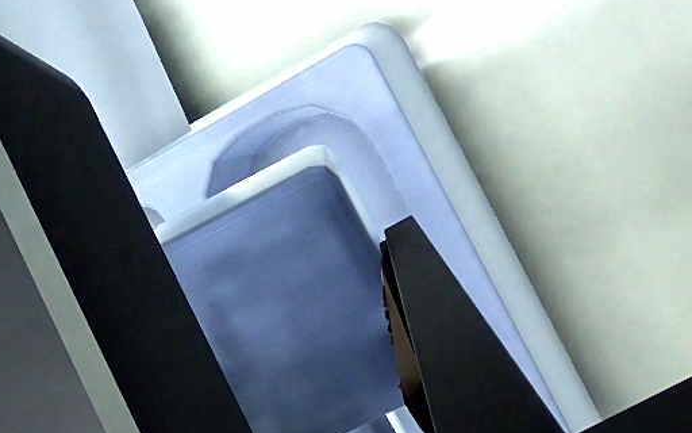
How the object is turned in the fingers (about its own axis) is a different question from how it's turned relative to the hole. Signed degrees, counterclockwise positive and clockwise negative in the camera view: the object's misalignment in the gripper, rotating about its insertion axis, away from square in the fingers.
-2°
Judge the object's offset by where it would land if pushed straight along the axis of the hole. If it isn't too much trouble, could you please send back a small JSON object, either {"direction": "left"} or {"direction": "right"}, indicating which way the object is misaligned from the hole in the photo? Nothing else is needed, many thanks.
{"direction": "right"}
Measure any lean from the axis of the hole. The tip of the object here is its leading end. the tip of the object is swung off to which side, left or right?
left
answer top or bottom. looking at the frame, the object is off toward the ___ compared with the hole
top
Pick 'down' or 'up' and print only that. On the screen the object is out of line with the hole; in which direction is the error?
up
